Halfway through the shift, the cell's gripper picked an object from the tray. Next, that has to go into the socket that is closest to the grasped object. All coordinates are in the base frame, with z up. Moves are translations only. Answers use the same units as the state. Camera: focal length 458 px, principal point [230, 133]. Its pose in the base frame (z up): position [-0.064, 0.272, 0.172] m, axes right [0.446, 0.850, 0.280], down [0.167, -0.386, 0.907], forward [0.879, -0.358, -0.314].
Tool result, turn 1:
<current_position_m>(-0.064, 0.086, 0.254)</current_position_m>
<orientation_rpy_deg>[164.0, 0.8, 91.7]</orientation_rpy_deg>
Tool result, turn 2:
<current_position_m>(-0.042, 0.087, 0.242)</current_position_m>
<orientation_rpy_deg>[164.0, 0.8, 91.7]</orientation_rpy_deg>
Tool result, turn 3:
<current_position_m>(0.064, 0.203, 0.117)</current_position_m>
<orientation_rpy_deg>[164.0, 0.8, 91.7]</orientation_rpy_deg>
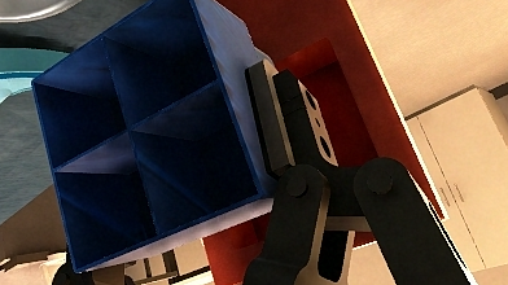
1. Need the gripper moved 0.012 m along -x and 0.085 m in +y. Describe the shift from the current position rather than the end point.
(-0.012, 0.085, 0.000)

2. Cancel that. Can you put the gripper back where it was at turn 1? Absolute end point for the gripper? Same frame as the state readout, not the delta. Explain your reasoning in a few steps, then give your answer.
Now at (0.064, 0.203, 0.117)
Move by (-0.128, -0.117, 0.137)
x: 0.064 - 0.128 = -0.064
y: 0.203 - 0.117 = 0.086
z: 0.117 + 0.137 = 0.254
So: (-0.064, 0.086, 0.254)
